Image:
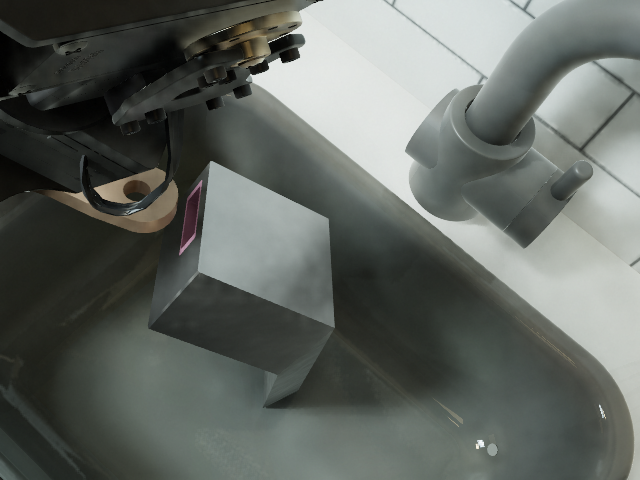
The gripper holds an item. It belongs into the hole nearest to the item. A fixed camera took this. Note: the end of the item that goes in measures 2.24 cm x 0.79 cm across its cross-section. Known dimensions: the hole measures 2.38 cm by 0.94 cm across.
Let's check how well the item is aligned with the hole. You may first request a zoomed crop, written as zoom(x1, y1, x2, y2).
zoom(80, 140, 230, 290)
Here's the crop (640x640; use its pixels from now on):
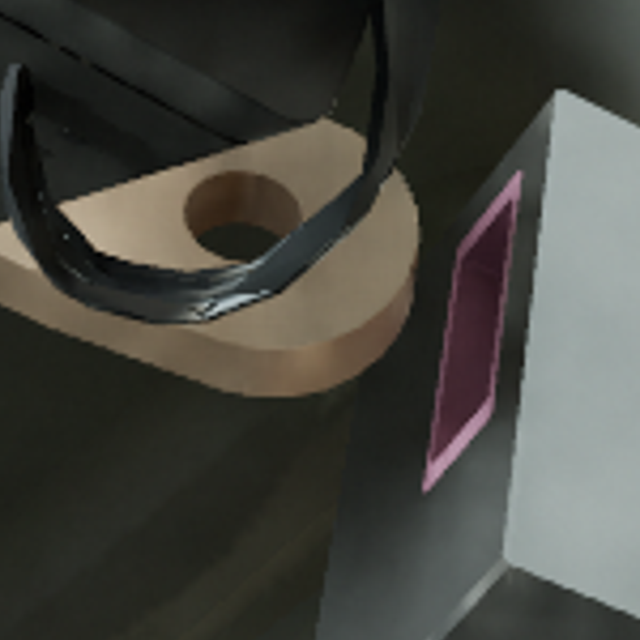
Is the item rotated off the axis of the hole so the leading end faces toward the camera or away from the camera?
Toward
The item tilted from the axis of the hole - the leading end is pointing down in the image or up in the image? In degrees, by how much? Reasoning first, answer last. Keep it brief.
Leading end at (408, 294)
20 mm back along its center line: (161, 217)
If it were straight, that would be at (172, 188)
The difference has a component of 30.8 px down in the image
At about 12.97 px/mm, that's 30.8 / 12.97 = 2.4 mm
Its tail end leans asin(2.4 / 20) = 7° that way, so its leading end points up in the image
Answer: Up, 7 degrees
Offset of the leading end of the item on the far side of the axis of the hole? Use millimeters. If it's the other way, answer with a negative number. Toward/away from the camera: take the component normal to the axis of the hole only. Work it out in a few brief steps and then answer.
Leading end at (408, 294), hole at (473, 326)
Gap along the axis ≈ 7.1 mm
Pushed straight in, it lands at (489, 330)
Its miss has a component of 15.7 px toward the camera
Scale that way ≈ 3.56 px/mm
Offset = 15.7 / 3.56 = 4.4 mm
Answer: -4.4
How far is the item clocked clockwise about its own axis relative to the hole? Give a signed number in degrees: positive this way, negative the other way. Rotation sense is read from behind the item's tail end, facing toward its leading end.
16
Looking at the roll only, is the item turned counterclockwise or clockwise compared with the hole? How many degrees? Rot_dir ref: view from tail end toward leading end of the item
Clockwise, 16 degrees
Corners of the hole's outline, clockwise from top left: (514, 192), (488, 399), (431, 466), (460, 260)
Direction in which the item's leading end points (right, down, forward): [0.95, 0.30, 0.09]
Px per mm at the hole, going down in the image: 12.3
